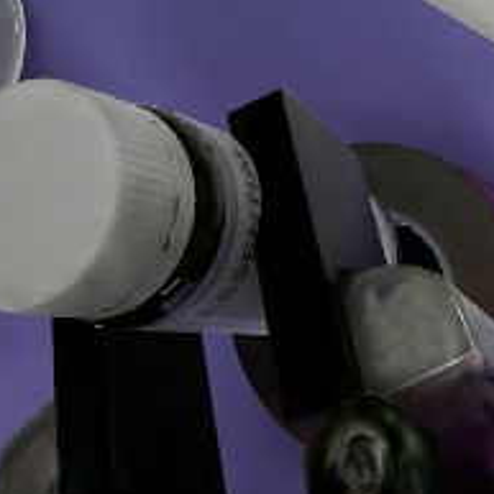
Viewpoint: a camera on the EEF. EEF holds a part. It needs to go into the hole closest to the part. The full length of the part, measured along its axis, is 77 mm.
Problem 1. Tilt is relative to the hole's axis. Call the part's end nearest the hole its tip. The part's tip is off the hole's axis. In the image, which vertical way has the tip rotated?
Down
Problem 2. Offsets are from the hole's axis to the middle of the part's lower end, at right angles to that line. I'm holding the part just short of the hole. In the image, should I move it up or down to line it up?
down
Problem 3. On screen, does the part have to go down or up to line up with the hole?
Down
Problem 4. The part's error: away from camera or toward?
Away from the camera.
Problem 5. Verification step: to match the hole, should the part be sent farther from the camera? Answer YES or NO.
NO
